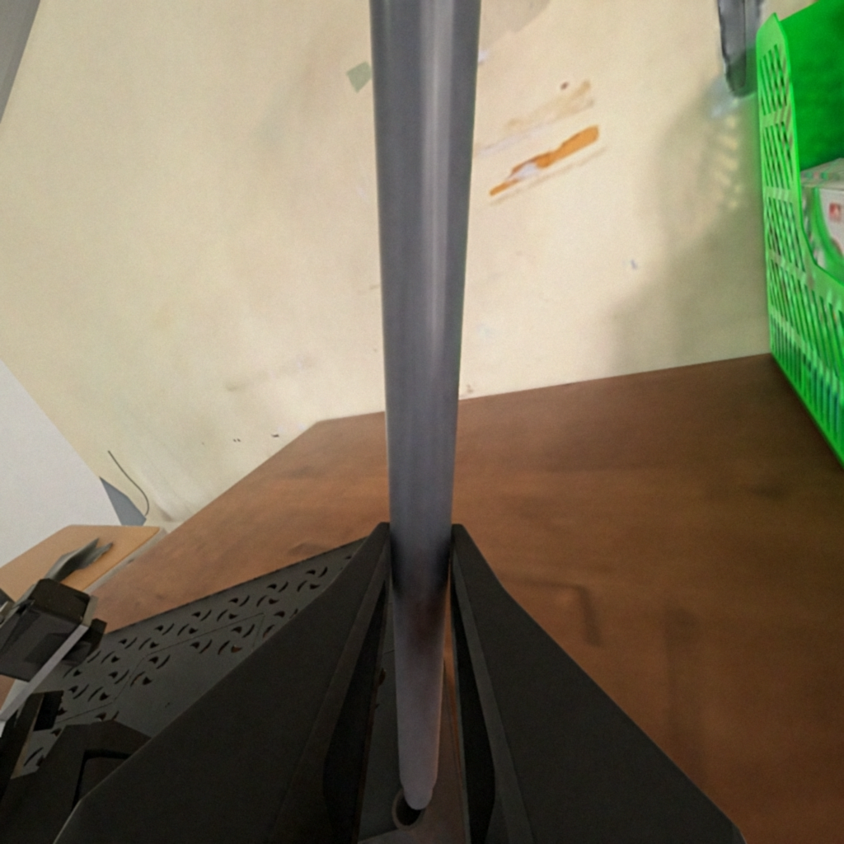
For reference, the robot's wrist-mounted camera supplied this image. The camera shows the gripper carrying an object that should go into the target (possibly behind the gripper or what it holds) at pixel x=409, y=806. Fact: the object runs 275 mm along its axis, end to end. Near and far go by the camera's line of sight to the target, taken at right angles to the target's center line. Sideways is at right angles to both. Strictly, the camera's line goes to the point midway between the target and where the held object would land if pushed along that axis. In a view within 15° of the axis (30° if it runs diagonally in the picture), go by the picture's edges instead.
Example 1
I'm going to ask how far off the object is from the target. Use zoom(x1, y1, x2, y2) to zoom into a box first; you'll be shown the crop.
zoom(340, 700, 480, 840)
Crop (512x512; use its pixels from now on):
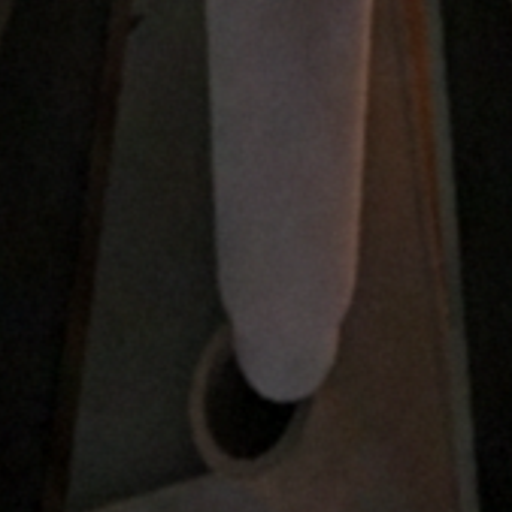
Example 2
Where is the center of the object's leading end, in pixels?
[285, 332]
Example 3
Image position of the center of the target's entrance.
[252, 388]
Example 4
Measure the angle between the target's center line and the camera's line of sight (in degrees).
32°
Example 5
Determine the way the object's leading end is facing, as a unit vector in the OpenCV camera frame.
[-0.01, 0.89, 0.47]
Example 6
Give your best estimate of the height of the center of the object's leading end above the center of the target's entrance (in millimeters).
5.3 mm
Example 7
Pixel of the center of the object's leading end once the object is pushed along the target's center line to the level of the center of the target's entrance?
[301, 354]
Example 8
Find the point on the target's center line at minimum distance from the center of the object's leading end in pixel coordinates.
[236, 366]
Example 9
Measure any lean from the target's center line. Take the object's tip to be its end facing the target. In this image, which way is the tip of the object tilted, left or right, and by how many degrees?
Left, 13 degrees
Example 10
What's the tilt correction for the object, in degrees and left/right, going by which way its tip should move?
13° right
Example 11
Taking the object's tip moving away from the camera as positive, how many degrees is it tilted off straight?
19°
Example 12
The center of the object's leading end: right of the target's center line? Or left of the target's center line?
Right
